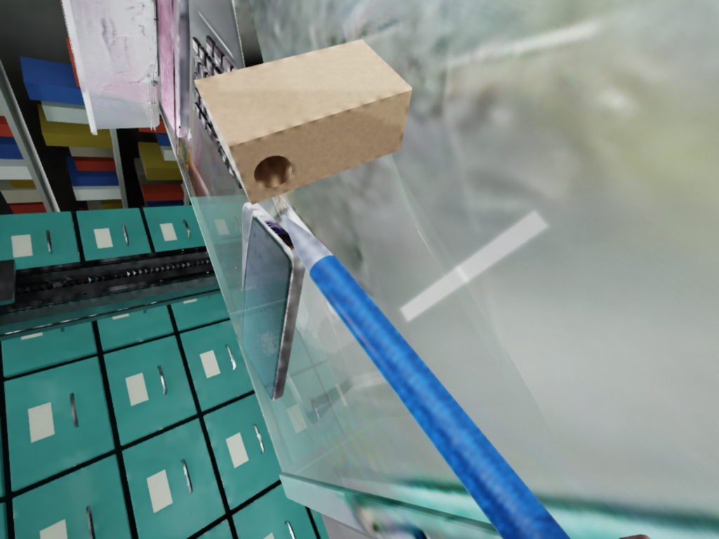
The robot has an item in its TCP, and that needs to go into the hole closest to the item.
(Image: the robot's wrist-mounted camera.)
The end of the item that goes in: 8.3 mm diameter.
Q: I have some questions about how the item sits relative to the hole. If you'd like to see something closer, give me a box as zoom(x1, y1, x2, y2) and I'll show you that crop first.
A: zoom(130, 0, 390, 260)
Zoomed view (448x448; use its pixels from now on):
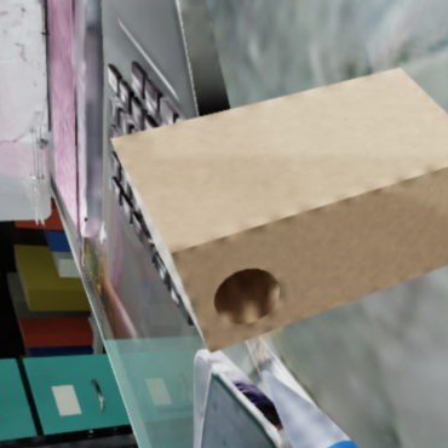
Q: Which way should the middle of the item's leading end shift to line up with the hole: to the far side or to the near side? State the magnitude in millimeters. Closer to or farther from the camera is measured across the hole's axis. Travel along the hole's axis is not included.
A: 5 mm to the far side
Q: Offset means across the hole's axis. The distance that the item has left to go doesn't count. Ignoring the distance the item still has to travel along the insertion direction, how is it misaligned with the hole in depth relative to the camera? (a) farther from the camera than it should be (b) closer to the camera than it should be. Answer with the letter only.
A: b
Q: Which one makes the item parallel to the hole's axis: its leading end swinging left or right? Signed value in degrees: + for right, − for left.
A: +7
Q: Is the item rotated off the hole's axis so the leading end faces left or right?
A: Left
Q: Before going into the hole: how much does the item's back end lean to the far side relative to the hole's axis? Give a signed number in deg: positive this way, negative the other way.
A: -5
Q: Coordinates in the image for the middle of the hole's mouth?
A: (247, 297)
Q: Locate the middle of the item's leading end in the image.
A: (264, 372)
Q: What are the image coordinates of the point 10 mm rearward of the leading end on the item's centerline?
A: (294, 410)
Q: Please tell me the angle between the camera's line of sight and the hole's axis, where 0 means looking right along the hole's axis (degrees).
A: 44
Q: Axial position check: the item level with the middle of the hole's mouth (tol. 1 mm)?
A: No
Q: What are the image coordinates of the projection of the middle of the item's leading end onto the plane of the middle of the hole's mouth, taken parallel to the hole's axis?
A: (217, 288)
